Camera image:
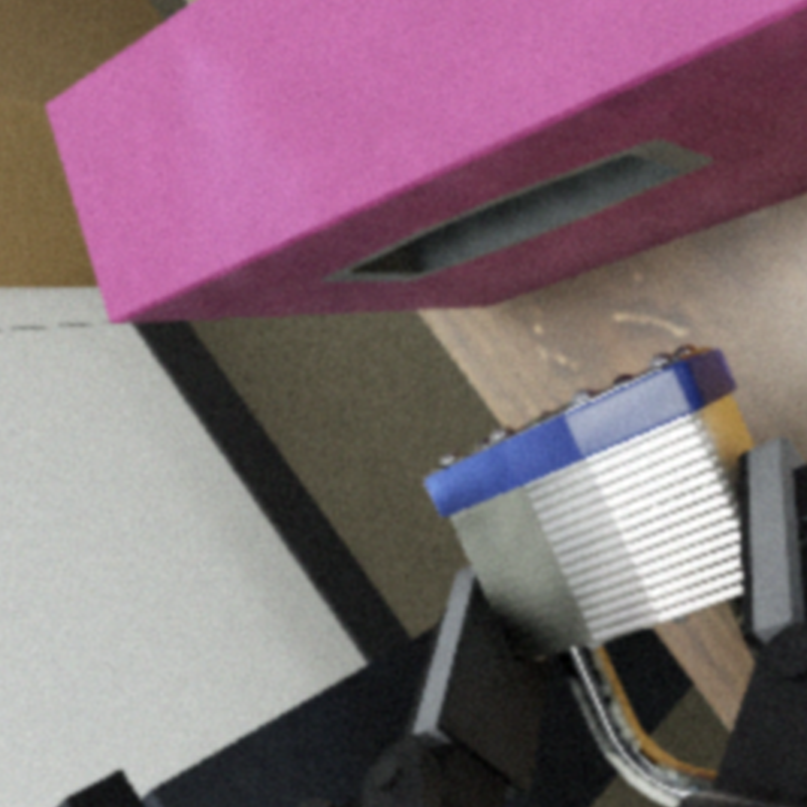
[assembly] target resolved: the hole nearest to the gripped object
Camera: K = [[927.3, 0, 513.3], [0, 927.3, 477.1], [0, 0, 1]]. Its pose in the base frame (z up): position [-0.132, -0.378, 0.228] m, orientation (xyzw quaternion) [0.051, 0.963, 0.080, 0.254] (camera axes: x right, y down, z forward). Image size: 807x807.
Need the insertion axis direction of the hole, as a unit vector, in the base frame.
[0.15, -0.99, 0.00]

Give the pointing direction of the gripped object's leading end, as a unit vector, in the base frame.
[0.29, -0.96, 0.04]

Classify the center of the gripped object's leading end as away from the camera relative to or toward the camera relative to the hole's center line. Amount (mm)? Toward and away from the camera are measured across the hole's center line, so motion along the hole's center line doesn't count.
Hard to tell from this view: somewhere between 8.0 mm toward and 3.0 mm away. I'd look again from closer, or from another side.

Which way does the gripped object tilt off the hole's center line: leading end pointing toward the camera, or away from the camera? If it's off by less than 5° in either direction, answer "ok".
ok

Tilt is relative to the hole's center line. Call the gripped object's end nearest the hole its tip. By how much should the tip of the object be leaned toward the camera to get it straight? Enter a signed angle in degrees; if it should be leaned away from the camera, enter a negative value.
1.6°

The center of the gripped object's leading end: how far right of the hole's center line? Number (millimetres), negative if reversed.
+0.3

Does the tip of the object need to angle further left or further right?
Further right
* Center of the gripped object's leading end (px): (560, 401)
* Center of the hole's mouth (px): (510, 222)
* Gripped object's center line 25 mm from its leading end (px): (620, 536)
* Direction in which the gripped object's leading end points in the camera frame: [-0.41, -0.91, -0.02]
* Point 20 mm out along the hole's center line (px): (541, 336)

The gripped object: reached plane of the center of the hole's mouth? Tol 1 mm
No
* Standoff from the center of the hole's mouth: 31.8 mm
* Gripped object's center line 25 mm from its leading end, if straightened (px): (599, 543)
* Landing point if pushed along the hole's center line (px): (510, 216)
